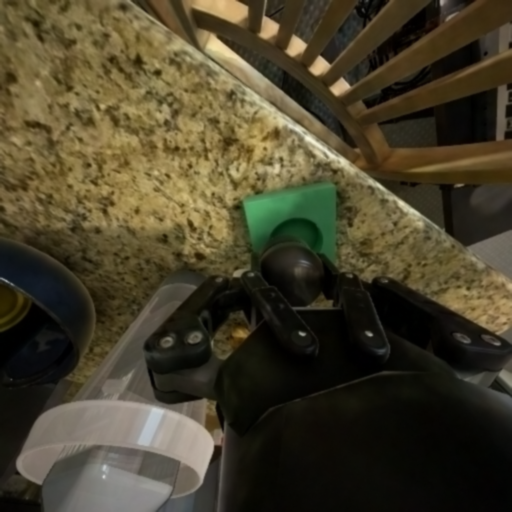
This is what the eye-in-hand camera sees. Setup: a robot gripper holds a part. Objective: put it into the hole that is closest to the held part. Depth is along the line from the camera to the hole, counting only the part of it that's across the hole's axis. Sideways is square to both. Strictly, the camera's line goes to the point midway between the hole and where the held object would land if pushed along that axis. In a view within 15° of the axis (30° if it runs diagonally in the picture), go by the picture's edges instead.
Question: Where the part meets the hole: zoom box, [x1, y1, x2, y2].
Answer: [200, 150, 350, 300]
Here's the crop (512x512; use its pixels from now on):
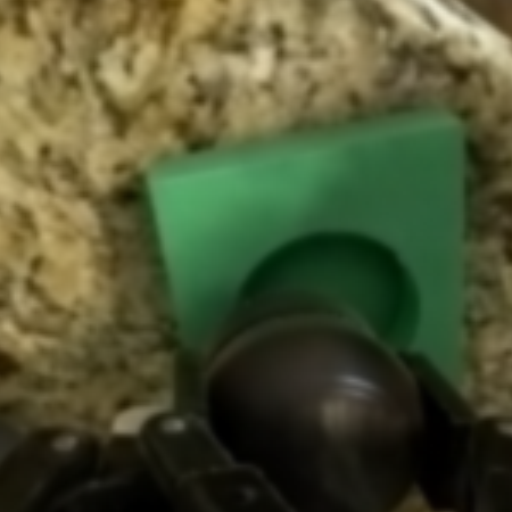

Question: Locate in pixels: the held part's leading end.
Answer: [288, 372]

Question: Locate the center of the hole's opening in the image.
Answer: [325, 322]

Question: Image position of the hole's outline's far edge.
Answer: [349, 397]

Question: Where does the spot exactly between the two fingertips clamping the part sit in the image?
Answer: [294, 383]

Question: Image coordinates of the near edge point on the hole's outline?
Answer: [298, 237]

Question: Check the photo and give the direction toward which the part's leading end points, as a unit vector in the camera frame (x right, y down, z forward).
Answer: [-0.03, -0.48, 0.88]

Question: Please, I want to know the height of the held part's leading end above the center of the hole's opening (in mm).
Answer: 20.7 mm

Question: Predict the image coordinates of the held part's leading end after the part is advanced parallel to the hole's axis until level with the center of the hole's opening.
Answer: [278, 335]

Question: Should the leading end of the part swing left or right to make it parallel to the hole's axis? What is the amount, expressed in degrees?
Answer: Right, 1°

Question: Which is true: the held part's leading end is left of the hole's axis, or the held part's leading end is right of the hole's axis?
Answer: Left
